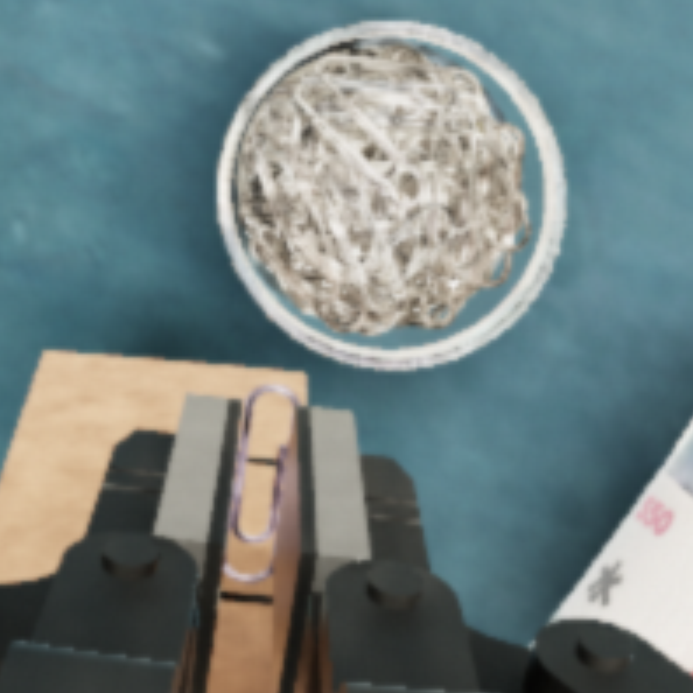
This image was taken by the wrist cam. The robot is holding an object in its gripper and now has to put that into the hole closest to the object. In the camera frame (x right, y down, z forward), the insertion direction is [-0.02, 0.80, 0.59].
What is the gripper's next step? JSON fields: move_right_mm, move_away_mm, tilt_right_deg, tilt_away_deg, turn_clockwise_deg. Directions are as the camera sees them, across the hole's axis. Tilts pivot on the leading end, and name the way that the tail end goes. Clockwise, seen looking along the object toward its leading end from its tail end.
{"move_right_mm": 0.5, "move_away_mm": 0.0, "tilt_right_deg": -1, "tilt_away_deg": 1, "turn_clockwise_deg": 0}
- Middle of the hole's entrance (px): x=247, y=598
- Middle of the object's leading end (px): x=245, y=582
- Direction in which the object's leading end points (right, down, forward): [-0.04, 0.80, 0.60]
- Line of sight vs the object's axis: 52.5°
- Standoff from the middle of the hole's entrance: 2.5 mm
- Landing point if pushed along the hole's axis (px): x=243, y=597
